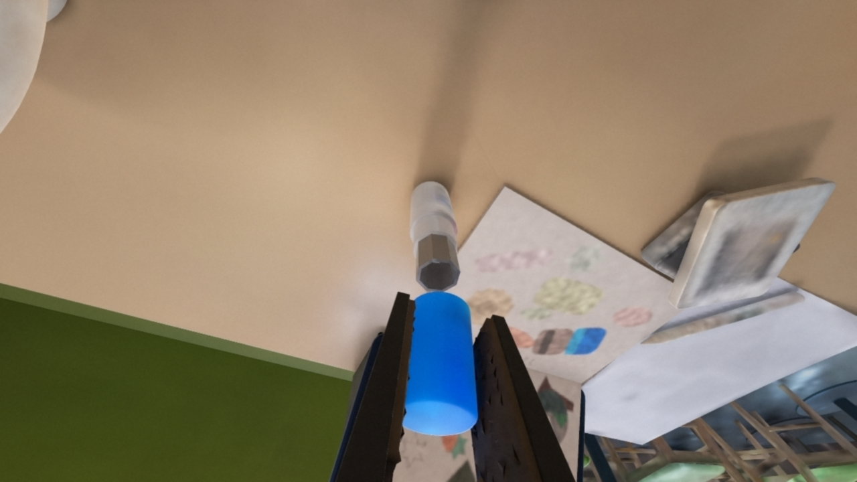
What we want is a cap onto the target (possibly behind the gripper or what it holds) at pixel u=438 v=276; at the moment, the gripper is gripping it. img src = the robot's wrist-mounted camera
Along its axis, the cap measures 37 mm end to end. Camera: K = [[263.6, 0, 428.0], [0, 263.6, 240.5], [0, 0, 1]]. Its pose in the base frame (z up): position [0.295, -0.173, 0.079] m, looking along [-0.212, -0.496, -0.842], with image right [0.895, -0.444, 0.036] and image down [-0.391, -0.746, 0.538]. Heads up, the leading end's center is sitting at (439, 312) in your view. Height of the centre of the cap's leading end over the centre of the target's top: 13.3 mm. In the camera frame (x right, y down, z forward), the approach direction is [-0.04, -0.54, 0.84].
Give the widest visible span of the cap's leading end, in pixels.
61 px

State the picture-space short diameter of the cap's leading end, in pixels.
40 px

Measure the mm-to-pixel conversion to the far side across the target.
1.8

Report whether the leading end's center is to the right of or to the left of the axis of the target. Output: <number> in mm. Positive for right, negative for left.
-1

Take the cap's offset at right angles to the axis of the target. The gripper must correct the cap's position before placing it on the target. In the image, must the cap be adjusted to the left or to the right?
To the right

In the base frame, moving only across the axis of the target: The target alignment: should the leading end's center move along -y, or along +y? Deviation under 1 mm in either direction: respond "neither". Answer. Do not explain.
+y

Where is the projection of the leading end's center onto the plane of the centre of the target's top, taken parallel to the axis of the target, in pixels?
(437, 289)

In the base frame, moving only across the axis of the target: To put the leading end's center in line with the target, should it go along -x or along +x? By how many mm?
+x, 3 mm

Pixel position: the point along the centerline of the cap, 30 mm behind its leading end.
(435, 392)

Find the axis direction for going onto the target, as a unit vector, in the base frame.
[0.00, 0.00, -1.00]

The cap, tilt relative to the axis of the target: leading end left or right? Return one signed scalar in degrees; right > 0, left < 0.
6

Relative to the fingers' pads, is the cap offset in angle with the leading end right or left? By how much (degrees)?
0°

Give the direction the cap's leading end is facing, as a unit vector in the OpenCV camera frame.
[0.07, -0.57, 0.82]

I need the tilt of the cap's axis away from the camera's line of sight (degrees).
50°

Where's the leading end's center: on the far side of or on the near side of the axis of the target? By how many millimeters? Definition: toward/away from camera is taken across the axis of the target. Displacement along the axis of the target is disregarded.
far side, 7 mm

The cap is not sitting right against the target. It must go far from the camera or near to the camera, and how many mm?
Near to the camera, by 7 mm.

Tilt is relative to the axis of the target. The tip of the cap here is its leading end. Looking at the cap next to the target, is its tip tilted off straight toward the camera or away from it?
Its tip is tilted off toward the camera.

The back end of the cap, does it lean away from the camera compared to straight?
Yes

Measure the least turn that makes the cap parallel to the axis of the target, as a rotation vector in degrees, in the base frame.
[0, 7, 0]

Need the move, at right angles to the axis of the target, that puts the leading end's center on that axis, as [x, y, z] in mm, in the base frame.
[3.4, 6.5, 0.0]
